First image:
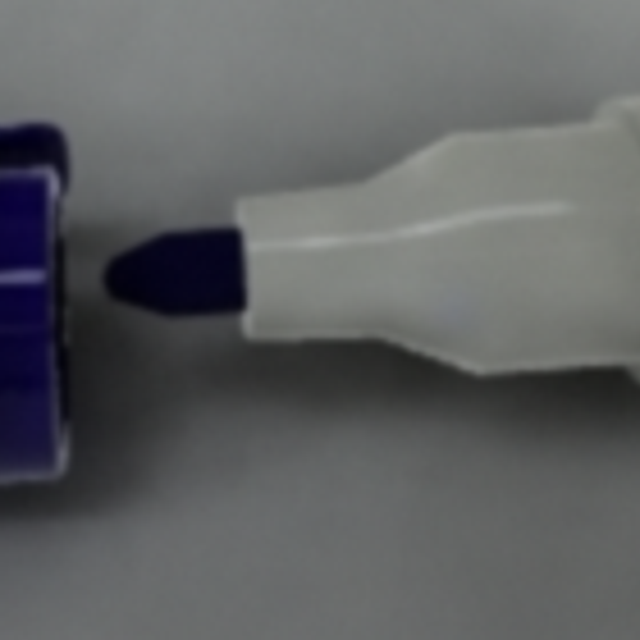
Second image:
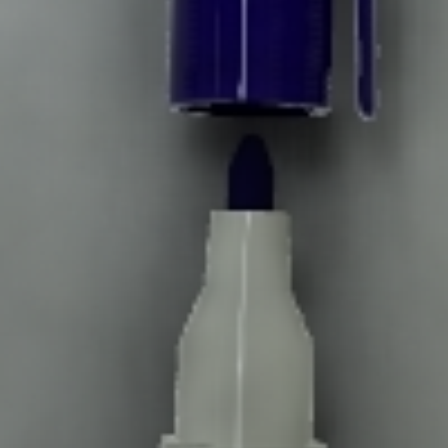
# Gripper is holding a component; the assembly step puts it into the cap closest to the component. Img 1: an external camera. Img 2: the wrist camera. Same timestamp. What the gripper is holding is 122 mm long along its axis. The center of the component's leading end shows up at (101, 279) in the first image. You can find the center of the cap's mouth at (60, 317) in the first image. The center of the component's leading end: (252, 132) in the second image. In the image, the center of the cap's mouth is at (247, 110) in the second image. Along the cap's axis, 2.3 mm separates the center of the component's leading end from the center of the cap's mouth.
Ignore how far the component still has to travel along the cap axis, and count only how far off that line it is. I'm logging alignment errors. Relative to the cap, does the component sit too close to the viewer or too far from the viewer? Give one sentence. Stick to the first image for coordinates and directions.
It sits too close to the viewer.
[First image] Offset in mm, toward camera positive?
1.4 mm
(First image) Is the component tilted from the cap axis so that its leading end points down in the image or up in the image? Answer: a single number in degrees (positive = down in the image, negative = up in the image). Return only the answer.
0
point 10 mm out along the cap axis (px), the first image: (246, 303)
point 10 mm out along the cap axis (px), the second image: (245, 215)
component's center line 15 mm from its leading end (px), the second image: (247, 293)
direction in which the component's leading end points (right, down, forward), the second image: [0.04, -0.99, 0.12]
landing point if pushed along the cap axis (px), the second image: (252, 108)
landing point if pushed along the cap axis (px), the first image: (57, 282)
